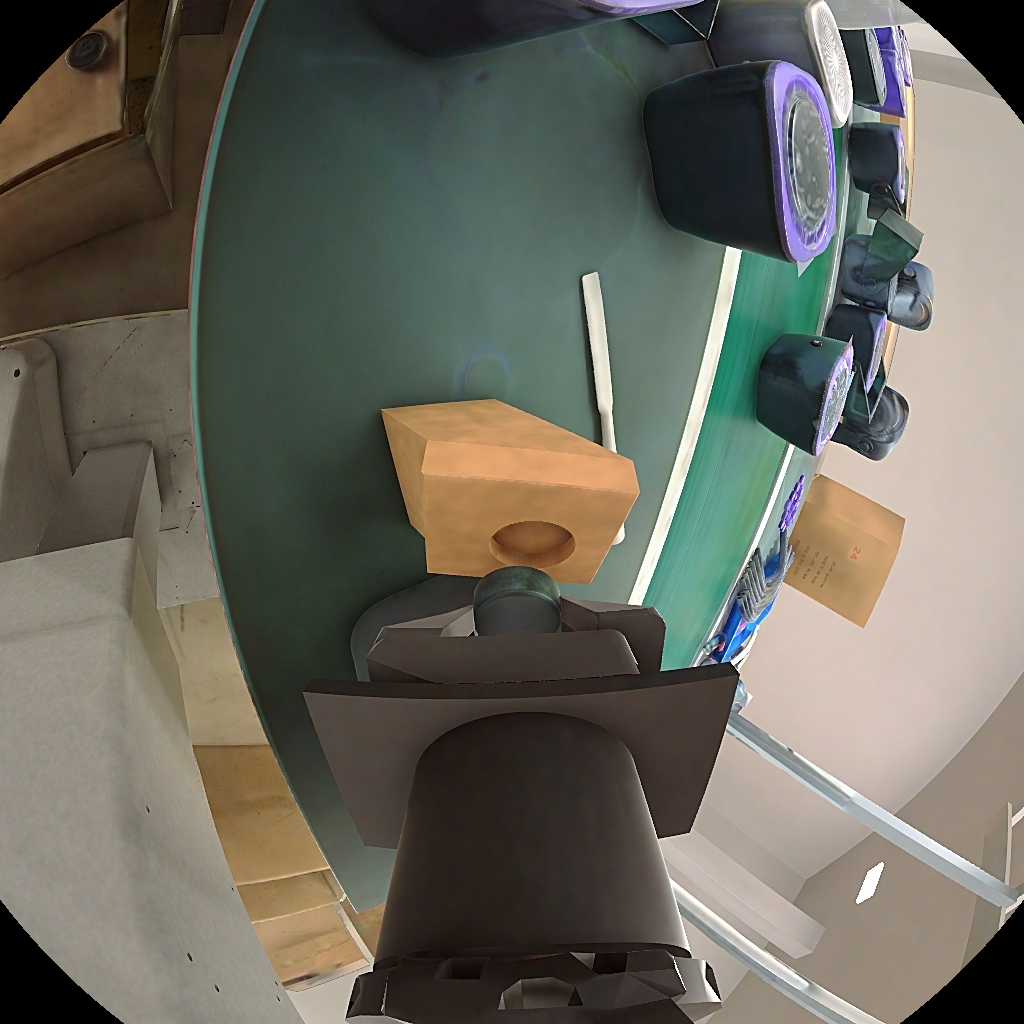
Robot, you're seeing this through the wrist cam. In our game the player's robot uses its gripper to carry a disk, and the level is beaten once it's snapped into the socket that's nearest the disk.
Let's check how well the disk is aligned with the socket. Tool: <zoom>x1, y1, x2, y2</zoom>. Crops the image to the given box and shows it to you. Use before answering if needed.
<zoom>450, 440, 640, 630</zoom>
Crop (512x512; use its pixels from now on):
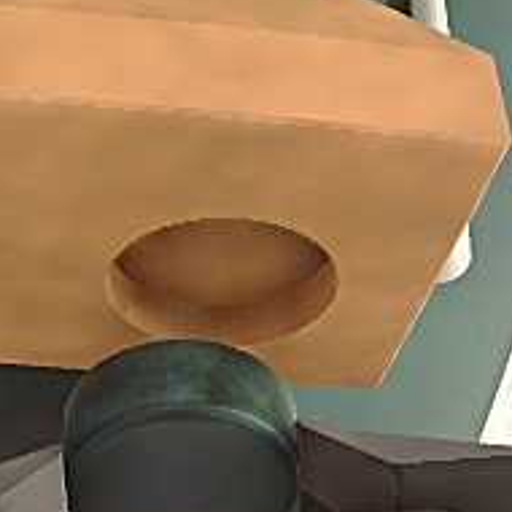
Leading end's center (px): (180, 422)
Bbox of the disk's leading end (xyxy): [65, 338, 295, 496]
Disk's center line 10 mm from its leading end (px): (181, 467)
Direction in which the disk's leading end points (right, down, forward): [-0.01, -0.58, 0.81]
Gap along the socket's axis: 23.0 mm
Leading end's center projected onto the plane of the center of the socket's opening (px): (180, 305)
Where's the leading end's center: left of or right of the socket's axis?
Left
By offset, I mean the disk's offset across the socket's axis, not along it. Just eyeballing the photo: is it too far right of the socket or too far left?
It's too far left.
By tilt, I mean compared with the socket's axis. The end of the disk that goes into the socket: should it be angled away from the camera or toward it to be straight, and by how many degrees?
Toward the camera, 16.4°
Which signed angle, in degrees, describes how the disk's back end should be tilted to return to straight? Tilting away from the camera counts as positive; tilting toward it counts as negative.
+16.4°
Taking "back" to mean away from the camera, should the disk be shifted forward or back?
forward
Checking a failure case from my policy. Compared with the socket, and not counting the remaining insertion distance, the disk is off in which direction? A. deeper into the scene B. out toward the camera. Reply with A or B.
A
